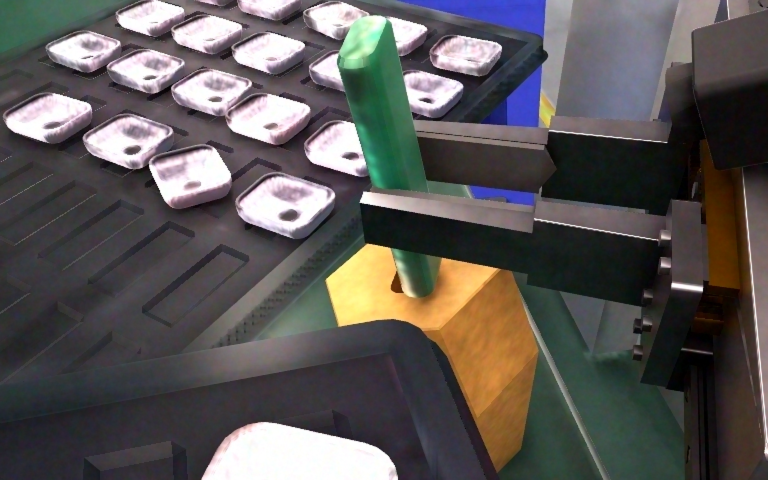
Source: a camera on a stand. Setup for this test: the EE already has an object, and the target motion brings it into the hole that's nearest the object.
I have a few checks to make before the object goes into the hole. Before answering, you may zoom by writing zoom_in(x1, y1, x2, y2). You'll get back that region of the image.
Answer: zoom_in(190, 20, 540, 370)
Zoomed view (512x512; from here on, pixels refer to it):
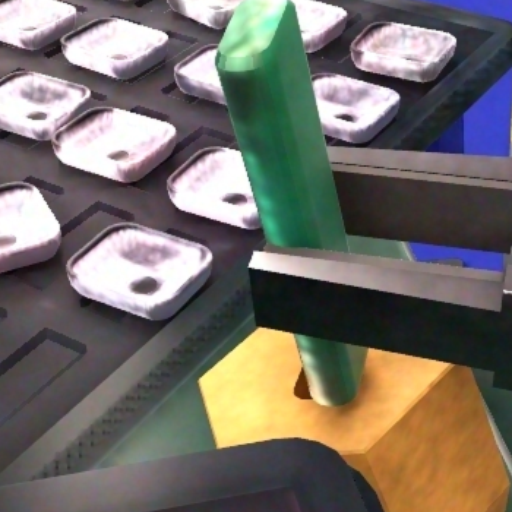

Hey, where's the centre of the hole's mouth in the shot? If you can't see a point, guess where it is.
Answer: (323, 366)

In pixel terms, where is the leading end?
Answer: (341, 371)

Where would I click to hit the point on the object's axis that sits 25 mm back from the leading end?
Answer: (320, 287)

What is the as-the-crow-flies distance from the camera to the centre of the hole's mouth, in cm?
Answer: 24.6 cm

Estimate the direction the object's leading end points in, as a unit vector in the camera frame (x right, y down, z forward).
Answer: [0.20, 0.68, 0.70]

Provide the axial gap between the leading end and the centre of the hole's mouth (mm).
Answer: 4.0

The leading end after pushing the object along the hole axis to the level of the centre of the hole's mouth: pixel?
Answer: (347, 386)

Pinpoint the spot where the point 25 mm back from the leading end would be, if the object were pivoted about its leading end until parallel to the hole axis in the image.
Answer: (301, 276)

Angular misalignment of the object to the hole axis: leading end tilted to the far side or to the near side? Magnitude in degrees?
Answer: 13 degrees to the far side

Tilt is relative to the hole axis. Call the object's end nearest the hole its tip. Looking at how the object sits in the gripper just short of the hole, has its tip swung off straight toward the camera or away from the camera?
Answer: Its tip has swung 13° away from the camera.

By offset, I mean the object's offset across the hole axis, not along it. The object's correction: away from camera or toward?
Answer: Away from the camera.

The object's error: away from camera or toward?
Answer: Toward the camera.
